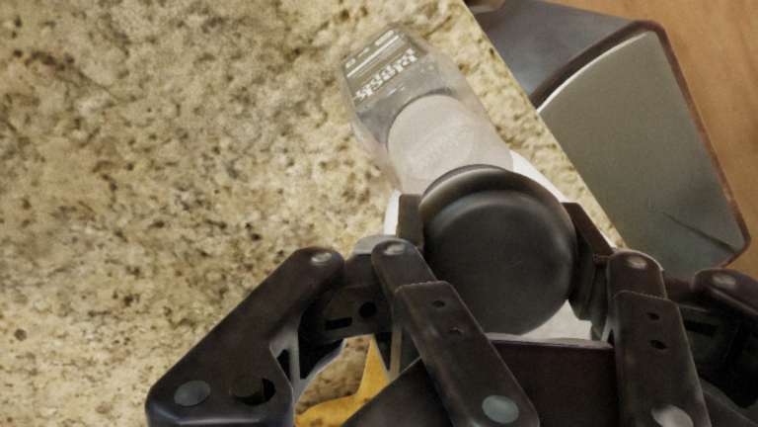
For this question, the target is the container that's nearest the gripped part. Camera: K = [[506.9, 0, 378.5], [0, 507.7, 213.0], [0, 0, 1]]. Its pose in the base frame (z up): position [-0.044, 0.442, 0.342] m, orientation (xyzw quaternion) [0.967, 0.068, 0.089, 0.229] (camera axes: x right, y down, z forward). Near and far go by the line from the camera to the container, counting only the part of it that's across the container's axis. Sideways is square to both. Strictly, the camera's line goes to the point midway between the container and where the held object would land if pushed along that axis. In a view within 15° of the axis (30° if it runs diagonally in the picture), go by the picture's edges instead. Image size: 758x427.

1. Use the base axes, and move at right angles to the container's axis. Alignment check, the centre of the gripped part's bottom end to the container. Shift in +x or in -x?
-x

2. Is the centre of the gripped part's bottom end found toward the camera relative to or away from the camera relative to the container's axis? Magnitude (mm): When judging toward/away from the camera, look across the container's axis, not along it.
14.5 mm away

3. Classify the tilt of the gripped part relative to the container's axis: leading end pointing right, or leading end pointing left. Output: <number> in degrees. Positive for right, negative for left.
2.4

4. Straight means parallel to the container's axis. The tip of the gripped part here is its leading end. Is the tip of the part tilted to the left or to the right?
The tip is tilted to the right.

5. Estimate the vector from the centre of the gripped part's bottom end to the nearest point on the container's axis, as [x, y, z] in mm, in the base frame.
[-6.5, 13.9, 0.0]

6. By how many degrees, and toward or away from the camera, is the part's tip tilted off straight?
16.5 degrees, away from the camera.

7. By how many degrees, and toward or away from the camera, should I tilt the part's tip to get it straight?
16.5 degrees, toward the camera.

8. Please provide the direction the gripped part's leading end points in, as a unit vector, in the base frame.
[0.23, -0.17, -0.96]

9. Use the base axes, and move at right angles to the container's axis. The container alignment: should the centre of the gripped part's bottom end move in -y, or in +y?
+y

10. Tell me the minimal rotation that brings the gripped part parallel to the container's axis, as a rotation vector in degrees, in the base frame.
[10, 13, 0]
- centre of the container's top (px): (459, 178)
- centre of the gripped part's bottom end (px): (476, 228)
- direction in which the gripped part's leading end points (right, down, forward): [0.06, -0.26, 0.96]
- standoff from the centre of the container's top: 12.3 mm
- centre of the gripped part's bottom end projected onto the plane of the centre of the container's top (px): (467, 213)
